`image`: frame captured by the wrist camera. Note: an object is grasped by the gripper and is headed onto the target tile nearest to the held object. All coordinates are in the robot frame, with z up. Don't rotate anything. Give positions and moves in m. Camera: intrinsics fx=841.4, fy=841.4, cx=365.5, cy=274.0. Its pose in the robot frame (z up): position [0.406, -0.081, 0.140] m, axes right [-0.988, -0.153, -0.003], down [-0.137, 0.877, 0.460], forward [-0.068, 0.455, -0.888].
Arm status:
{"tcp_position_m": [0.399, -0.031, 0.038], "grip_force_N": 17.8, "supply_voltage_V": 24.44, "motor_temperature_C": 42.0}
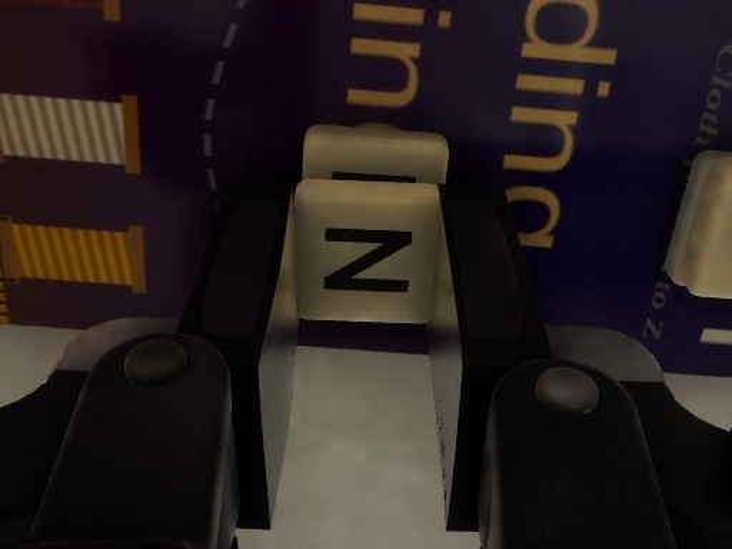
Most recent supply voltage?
24.44 V
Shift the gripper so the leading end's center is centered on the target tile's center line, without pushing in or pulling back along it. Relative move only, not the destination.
[0.000, -0.005, 0.000]
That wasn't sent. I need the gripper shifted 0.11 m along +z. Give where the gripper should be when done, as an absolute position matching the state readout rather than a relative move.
[0.399, -0.031, 0.148]
